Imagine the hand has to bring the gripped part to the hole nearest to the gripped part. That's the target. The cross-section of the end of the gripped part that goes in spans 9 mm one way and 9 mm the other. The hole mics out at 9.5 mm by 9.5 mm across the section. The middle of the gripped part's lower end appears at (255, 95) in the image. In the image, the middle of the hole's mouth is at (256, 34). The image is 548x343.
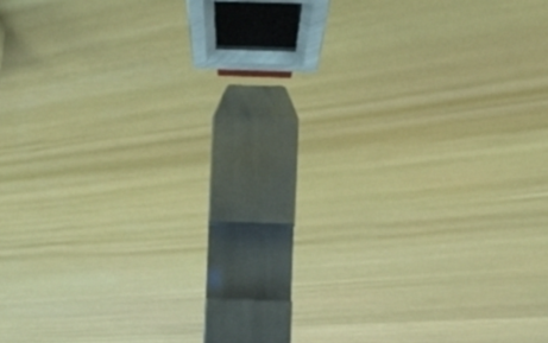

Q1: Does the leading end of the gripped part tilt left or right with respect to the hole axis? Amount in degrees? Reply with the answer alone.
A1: Left, 1 degree
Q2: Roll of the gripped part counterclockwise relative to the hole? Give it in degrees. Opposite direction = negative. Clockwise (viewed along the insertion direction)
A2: -1
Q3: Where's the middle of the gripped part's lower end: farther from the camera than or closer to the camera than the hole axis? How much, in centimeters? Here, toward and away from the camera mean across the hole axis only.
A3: 0.00 cm
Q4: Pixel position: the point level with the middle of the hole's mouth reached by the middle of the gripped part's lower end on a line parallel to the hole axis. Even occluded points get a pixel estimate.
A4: (258, 34)
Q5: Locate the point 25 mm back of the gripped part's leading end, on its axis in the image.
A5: (247, 323)
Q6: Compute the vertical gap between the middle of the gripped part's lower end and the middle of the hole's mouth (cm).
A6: 0.73 cm
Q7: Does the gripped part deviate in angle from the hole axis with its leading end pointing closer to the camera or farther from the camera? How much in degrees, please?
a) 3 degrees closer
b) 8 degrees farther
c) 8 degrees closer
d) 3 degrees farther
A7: c
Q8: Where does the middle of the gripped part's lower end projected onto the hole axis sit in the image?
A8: (253, 95)
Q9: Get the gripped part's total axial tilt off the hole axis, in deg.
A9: 8 degrees
